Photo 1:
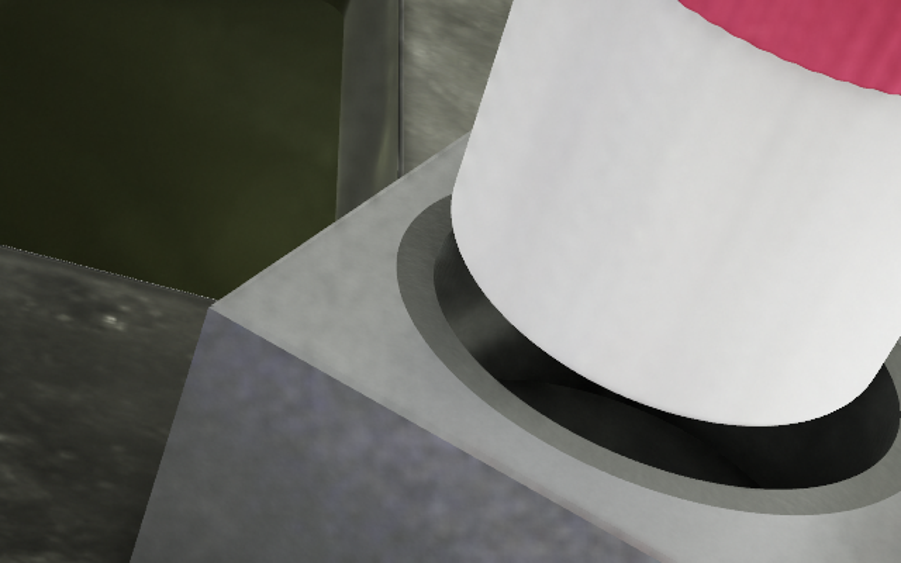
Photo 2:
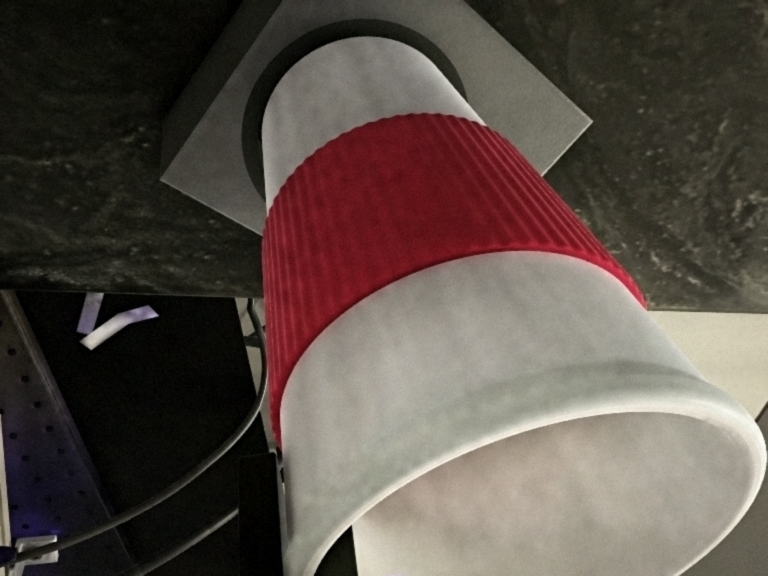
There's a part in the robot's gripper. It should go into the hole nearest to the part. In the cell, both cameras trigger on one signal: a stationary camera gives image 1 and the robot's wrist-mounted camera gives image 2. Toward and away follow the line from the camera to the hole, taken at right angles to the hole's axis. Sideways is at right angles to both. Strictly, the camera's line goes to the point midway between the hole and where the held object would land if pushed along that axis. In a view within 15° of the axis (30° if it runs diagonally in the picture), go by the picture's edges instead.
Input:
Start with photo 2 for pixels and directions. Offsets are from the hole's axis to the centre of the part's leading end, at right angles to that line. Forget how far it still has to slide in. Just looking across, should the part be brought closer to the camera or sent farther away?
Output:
farther away

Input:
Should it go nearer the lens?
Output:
No

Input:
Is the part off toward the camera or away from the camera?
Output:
toward the camera

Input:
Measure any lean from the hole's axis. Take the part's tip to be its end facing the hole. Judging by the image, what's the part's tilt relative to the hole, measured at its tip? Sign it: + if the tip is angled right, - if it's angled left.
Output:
3°

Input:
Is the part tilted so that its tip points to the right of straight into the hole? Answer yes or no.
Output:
yes

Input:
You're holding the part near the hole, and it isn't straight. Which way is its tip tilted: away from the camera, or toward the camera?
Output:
toward

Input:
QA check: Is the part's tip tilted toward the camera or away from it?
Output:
The tip is tilted 5° toward the camera.

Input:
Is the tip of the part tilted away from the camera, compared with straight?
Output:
No
